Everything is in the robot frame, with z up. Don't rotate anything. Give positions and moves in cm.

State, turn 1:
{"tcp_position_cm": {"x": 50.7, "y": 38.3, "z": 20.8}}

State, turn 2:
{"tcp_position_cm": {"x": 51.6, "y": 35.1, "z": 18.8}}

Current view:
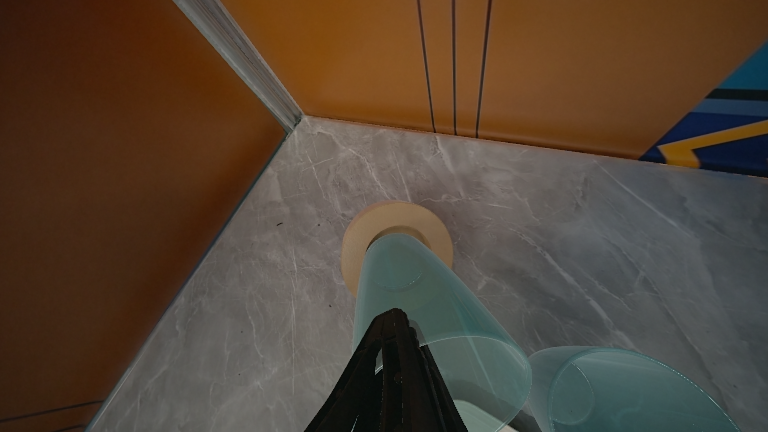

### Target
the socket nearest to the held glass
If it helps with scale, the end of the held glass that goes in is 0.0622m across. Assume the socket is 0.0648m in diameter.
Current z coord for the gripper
18.8

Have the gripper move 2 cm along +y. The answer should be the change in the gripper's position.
{"x": 0.0, "y": 2.0, "z": 0.0}

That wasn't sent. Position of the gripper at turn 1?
{"x": 50.7, "y": 38.3, "z": 20.8}
